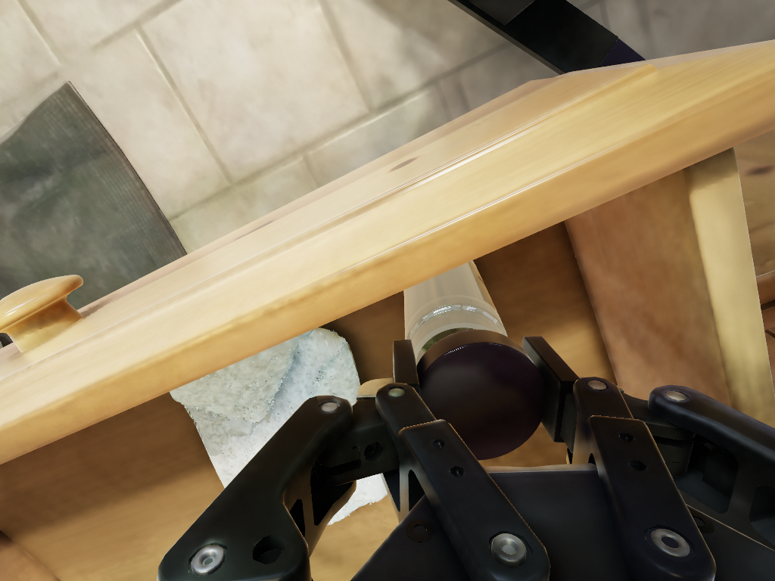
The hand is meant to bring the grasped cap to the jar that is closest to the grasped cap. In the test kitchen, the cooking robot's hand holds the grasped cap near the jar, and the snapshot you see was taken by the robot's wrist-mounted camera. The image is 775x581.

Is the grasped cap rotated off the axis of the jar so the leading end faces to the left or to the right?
left

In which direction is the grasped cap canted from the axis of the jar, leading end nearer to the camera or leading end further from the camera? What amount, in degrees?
further, 7°

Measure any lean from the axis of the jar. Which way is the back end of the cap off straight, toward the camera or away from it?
Toward the camera, by 7°.

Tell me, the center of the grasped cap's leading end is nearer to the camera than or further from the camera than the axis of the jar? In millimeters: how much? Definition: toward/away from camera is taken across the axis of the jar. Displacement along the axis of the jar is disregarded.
further, 1.6 mm

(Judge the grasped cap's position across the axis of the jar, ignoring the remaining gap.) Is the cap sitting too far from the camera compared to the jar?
Yes
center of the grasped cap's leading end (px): (473, 386)
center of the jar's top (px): (460, 367)
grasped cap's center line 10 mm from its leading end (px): (479, 401)
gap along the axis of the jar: 10.6 mm
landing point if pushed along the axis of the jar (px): (469, 369)
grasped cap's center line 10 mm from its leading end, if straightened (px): (477, 404)
